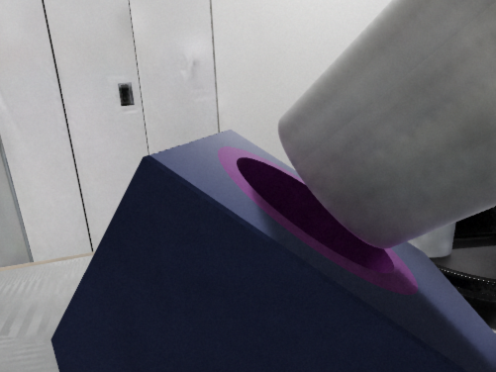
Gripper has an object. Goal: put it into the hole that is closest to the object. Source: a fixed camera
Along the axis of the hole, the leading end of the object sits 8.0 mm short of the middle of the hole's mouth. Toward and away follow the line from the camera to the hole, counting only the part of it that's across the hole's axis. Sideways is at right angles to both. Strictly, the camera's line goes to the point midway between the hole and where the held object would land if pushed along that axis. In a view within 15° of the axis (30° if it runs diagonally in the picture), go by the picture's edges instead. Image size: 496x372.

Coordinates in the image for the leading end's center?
(332, 179)
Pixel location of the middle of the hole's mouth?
(311, 206)
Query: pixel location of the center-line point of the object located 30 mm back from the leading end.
(483, 74)
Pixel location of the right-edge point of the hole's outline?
(393, 265)
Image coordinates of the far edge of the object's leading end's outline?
(345, 167)
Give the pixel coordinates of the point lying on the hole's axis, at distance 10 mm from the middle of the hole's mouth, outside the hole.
(339, 172)
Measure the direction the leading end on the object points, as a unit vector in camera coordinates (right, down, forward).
[-0.58, 0.55, 0.60]
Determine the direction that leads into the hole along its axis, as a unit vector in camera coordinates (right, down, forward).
[-0.47, 0.78, 0.42]
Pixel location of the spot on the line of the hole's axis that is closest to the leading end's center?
(333, 179)
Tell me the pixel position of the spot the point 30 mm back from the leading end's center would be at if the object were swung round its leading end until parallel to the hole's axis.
(439, 51)
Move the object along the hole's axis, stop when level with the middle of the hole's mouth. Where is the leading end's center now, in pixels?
(309, 205)
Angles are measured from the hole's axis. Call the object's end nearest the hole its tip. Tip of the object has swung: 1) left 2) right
1
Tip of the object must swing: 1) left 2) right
2
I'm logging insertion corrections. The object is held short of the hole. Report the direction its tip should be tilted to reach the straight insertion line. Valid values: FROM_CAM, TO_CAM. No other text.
TO_CAM
